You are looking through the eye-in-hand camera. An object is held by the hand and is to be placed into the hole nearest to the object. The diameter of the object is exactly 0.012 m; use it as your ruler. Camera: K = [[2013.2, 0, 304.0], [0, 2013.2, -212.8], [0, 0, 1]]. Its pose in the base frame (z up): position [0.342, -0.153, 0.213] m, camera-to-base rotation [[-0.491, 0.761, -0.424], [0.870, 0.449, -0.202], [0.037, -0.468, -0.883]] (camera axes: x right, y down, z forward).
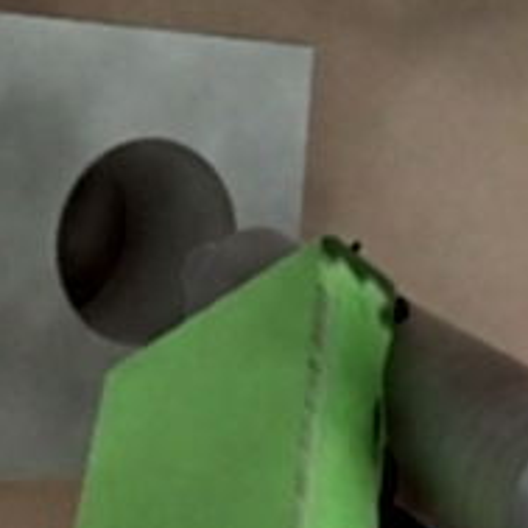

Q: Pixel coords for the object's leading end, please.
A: [207, 270]
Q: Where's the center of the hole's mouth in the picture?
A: [148, 241]
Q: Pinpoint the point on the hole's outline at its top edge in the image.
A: [166, 138]
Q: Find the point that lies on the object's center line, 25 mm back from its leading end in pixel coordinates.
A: [336, 354]
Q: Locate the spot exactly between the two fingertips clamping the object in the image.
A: [328, 403]
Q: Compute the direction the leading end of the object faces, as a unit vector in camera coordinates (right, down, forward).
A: [-0.42, -0.03, 0.90]
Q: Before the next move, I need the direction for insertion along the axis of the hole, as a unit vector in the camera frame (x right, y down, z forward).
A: [-0.54, 0.11, 0.83]
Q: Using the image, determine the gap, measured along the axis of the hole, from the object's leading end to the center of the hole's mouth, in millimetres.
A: 6.8 mm
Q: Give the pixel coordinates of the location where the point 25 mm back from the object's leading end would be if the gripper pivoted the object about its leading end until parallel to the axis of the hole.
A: [376, 299]
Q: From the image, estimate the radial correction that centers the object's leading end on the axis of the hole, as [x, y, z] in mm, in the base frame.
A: [-0.5, -2.2, 1.6]
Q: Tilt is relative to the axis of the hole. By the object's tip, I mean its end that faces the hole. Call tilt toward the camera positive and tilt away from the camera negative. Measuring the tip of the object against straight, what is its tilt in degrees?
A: -6°
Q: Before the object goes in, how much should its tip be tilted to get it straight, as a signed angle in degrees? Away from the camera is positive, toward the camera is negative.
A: -6°
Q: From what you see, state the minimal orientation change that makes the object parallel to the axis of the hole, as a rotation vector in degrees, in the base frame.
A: [-1, -9, 7]
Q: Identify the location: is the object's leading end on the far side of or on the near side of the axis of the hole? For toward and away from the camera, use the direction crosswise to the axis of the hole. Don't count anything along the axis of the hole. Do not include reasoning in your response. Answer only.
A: far side
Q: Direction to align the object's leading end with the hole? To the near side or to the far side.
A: near side
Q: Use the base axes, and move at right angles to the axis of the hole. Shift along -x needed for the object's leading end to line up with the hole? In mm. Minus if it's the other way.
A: +0.5
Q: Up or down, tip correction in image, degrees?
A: Down 10°
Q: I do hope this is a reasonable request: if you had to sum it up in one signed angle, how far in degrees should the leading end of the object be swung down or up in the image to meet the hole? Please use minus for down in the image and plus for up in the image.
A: -10°
